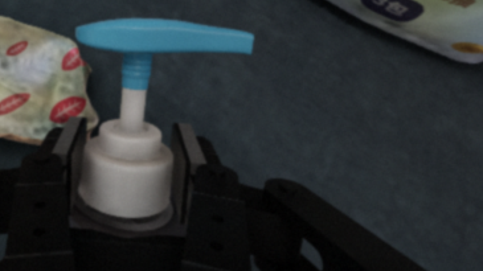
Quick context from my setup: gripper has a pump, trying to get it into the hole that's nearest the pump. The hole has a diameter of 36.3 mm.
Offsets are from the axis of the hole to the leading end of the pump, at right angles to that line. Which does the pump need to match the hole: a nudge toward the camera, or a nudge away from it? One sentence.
It needs a nudge away from the camera.

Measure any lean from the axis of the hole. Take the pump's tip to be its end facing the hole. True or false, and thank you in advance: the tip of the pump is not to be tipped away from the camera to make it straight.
False

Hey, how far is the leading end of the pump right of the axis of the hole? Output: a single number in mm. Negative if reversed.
1

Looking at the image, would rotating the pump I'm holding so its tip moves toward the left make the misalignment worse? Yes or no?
No

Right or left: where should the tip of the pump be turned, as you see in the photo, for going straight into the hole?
left
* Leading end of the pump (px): (124, 192)
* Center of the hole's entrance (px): (120, 196)
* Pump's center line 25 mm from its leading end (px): (130, 132)
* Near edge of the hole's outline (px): (114, 221)
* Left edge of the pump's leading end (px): (80, 186)
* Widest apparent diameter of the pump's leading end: 90 px
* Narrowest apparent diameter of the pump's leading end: 44 px
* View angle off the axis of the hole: 60 deg
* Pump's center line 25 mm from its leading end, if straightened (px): (138, 134)
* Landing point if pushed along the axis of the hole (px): (121, 204)
